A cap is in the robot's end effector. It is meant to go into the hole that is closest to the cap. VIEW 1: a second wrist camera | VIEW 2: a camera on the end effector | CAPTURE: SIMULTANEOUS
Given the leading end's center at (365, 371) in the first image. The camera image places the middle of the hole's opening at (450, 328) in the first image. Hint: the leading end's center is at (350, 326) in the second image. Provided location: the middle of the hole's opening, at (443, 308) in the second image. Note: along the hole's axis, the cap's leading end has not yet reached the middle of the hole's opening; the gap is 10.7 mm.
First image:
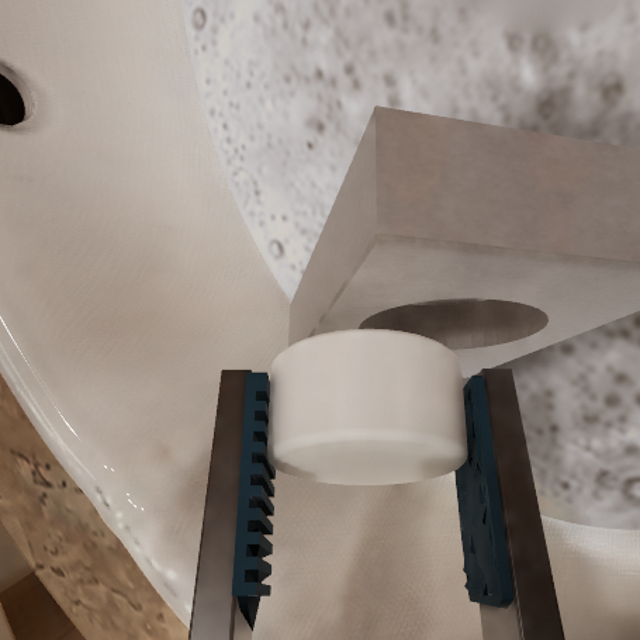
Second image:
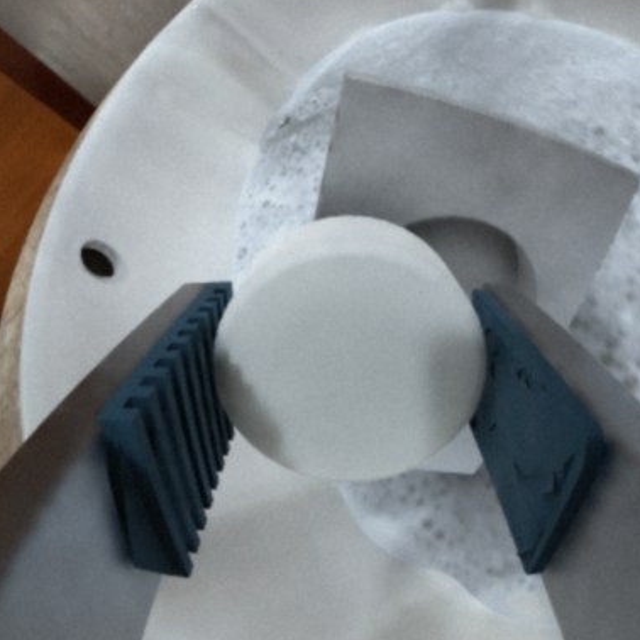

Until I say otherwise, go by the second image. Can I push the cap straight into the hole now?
Not yet. Swing the cap's back end 3° to the left and 12° away from the viewer, pivoting on its leading end. Shift the cap 19 mm to the right and 7 mm away from the viewer. Then slide it straight in.

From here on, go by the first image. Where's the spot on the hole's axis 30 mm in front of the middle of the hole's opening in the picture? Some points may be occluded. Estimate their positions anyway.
(455, 462)

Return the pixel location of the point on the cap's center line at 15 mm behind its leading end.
(366, 437)

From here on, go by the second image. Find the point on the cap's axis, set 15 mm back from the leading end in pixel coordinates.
(350, 364)

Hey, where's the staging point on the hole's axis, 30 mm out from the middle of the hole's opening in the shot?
(474, 413)

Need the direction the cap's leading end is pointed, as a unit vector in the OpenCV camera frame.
[0.00, -0.43, 0.90]

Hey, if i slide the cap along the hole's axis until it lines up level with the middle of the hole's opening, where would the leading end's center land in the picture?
(350, 295)

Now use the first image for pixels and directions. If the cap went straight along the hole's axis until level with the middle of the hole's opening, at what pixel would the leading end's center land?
(364, 324)
